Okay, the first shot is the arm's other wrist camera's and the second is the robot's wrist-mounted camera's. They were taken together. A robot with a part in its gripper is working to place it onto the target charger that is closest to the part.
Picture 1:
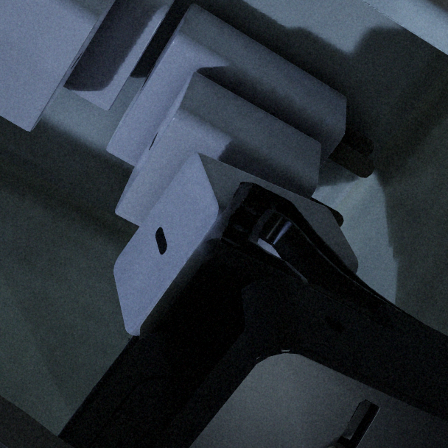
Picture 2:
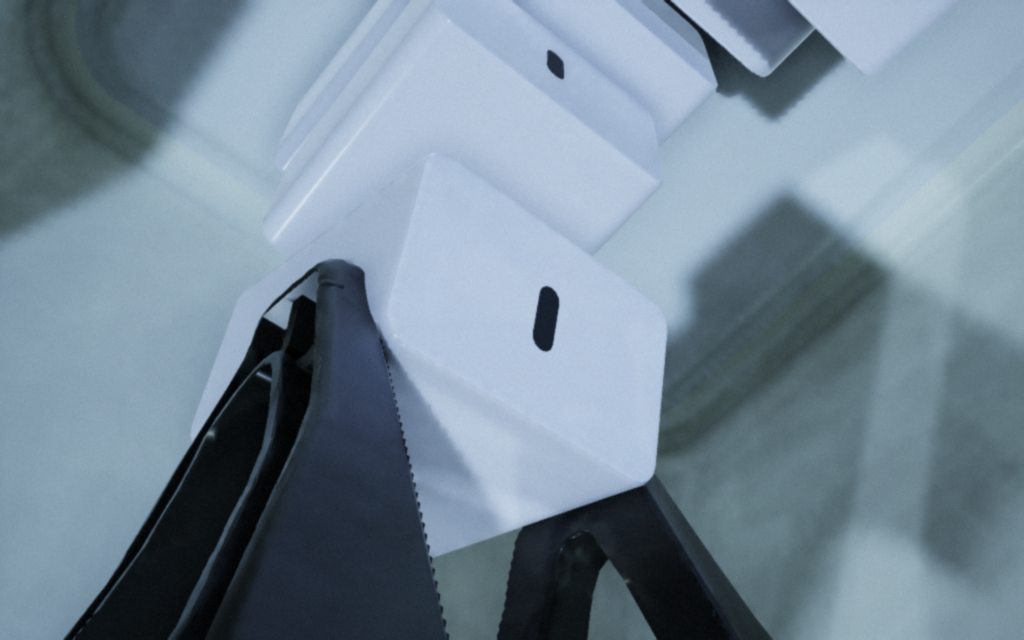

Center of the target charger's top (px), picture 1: [213, 203]
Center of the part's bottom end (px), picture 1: [222, 233]
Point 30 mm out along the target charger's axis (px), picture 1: [193, 272]
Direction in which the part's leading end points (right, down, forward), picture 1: [-0.32, -0.56, 0.76]
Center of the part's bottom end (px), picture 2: [450, 295]
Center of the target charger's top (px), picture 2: [457, 213]
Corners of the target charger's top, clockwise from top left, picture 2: [438, 9], [664, 184], [473, 380], [259, 241]
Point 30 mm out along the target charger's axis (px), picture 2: [439, 334]
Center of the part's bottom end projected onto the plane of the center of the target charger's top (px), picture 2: [457, 241]
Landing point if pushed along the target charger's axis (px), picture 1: [229, 202]
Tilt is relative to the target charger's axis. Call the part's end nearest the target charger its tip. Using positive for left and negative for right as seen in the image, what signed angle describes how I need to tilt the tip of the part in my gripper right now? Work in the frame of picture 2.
4°
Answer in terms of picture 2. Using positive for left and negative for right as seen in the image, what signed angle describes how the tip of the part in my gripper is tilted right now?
-4°
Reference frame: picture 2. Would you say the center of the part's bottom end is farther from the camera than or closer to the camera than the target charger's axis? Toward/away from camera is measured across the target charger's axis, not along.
Farther
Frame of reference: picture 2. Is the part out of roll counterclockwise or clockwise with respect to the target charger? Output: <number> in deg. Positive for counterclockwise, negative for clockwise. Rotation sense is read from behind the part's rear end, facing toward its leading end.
-5
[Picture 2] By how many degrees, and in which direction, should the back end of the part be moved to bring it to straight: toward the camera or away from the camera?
22°, toward the camera
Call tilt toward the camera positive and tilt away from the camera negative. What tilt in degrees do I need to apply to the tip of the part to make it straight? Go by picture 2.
-22°
